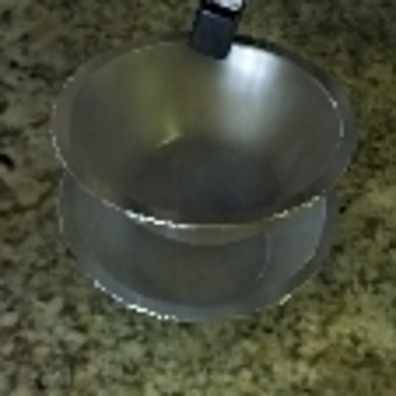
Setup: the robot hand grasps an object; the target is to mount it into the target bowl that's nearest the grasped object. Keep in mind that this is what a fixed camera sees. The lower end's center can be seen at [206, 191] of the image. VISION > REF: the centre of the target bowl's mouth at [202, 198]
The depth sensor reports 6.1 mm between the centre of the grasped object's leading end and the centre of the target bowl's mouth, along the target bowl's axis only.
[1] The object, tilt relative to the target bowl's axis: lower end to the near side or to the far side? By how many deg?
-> near side, 9°
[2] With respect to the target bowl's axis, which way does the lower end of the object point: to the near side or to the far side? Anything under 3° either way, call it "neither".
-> near side
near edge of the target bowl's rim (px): [193, 307]
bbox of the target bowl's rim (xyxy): [73, 105, 324, 307]
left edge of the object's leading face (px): [130, 187]
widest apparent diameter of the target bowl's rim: 252 px
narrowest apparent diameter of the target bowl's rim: 201 px
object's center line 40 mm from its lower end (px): [207, 130]
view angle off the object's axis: 45°
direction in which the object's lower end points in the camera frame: [-0.13, 0.71, 0.70]
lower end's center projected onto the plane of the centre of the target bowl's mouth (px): [206, 198]
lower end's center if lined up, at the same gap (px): [203, 191]
